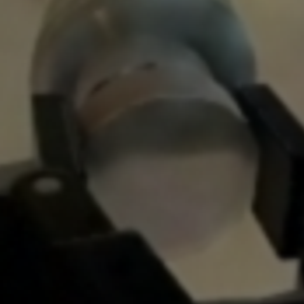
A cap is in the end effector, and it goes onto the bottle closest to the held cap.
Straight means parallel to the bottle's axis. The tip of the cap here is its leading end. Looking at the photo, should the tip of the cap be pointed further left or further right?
It should be pointed further right.
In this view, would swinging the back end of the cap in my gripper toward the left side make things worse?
No
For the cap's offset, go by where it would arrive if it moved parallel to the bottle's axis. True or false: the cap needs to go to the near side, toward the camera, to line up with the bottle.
True
